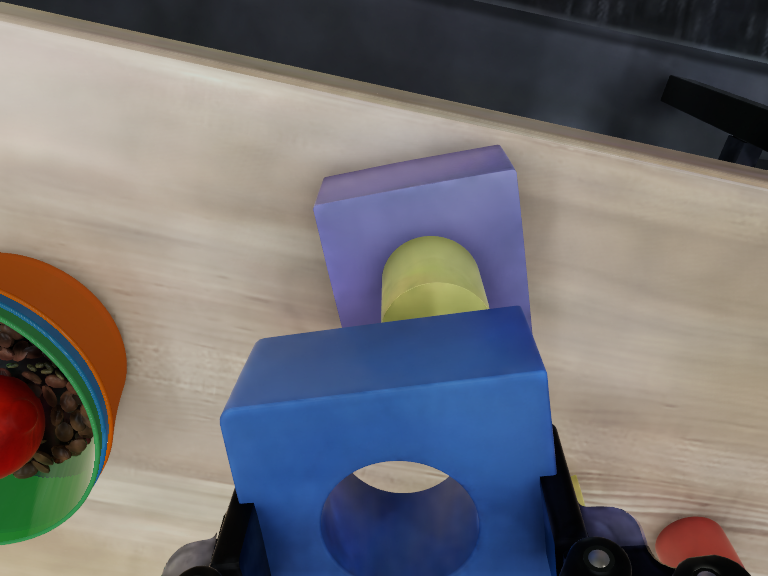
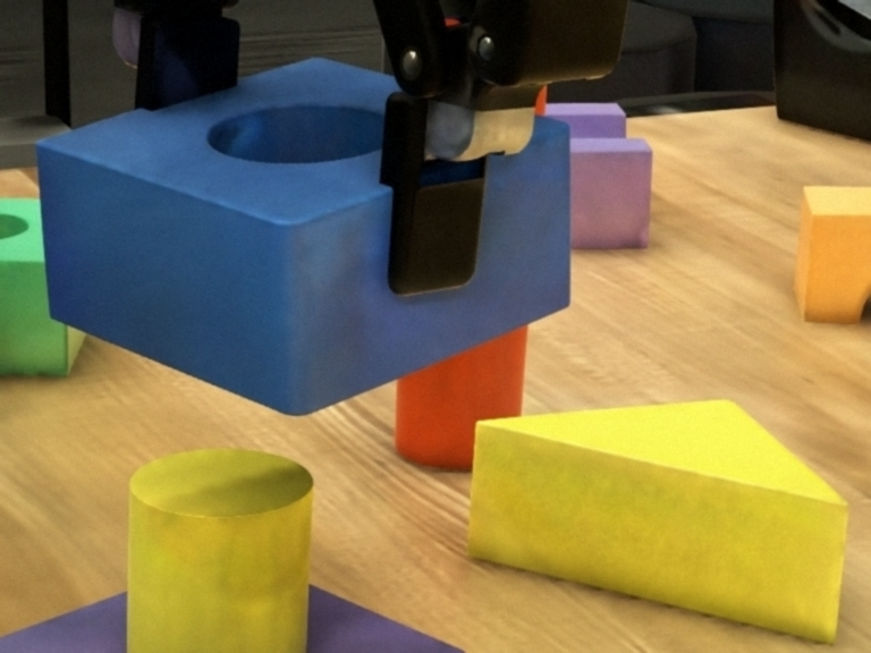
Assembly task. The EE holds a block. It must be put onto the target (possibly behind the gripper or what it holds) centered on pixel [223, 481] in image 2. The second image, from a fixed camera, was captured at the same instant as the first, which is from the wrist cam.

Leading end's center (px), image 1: (403, 439)
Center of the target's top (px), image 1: (436, 334)
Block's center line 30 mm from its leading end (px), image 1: (401, 506)
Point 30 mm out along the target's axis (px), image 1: (442, 384)
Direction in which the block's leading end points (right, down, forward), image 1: [0.04, -0.35, 0.94]
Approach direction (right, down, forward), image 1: [0.01, -0.43, 0.90]
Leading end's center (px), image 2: (312, 312)
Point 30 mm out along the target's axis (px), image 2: (222, 343)
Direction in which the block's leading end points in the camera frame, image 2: [0.03, 0.93, 0.38]
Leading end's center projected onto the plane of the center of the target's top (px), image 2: (311, 485)
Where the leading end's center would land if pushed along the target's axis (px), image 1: (401, 370)
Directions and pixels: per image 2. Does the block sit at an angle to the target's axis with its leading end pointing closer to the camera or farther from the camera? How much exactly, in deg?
Farther, 4°
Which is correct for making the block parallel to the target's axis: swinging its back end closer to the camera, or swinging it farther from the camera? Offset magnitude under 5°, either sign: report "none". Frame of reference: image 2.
none
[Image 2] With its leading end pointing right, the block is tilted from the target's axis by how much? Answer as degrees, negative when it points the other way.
3
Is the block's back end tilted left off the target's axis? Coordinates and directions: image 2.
Yes
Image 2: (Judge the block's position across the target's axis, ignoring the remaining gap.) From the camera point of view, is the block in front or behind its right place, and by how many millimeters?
In front, 2.4 mm
